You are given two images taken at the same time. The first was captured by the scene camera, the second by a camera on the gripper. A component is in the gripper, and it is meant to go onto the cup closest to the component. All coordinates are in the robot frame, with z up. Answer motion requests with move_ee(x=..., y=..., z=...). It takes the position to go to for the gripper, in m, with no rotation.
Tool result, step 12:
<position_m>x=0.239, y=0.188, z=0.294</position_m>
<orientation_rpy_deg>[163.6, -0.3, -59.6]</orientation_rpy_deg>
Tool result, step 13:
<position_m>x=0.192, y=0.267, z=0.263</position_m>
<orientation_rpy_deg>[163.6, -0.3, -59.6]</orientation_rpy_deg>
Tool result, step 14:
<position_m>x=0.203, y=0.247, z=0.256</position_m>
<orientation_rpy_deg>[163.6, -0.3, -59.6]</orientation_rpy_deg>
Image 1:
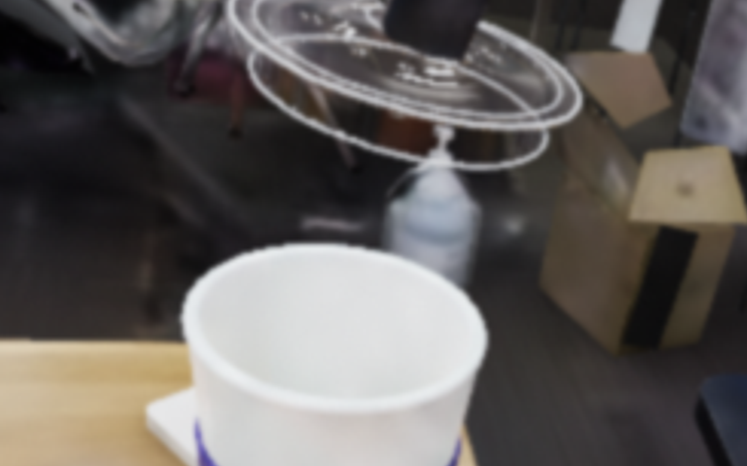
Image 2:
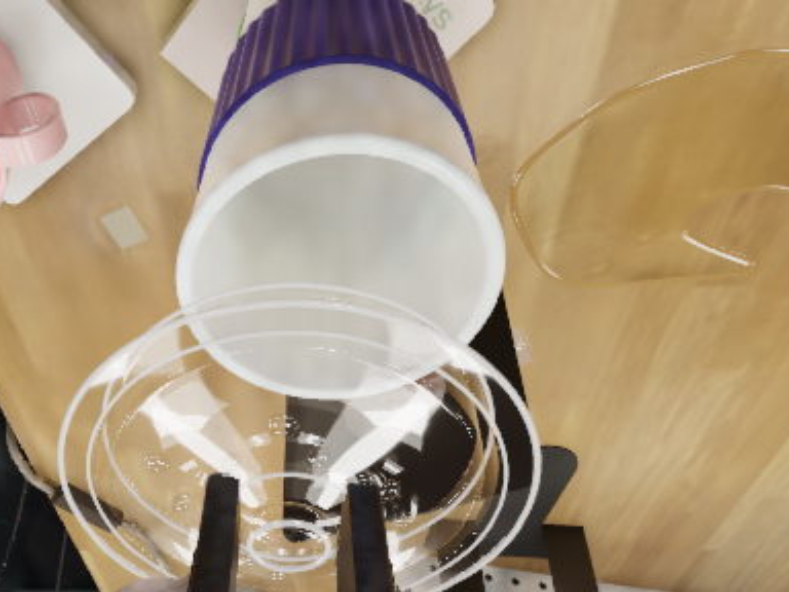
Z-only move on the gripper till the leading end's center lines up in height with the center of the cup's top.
move_ee(x=0.203, y=0.247, z=0.190)
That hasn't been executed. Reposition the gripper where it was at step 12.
move_ee(x=0.239, y=0.188, z=0.294)
